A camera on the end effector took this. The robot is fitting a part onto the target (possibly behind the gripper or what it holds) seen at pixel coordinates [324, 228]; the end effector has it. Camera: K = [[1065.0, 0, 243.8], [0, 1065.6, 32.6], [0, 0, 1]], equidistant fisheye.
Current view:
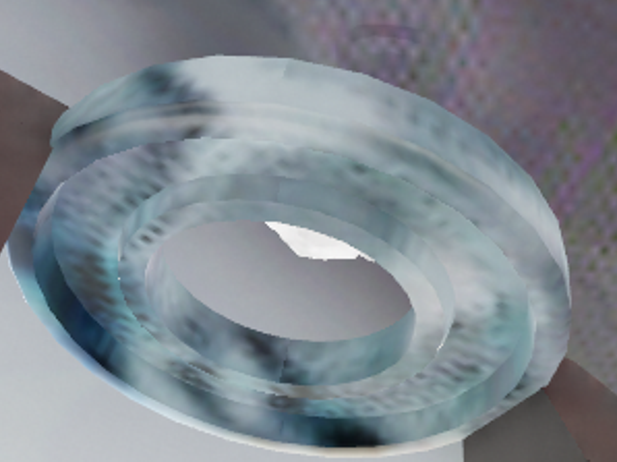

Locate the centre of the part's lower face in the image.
(290, 264)

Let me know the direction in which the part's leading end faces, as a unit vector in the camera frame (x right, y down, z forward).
[0.22, -0.63, 0.74]

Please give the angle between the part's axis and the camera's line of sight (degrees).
53

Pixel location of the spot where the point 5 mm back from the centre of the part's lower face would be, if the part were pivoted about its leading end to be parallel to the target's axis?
(279, 308)

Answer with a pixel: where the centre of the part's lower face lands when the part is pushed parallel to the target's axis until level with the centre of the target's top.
(300, 220)

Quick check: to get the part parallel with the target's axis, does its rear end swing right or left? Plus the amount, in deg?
1° right

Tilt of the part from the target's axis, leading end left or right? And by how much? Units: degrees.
1° right

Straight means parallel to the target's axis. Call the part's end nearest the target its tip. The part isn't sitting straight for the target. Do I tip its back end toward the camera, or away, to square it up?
Toward

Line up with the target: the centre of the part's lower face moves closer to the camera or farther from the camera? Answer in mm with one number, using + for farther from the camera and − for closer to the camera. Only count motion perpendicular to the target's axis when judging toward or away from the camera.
+0.3
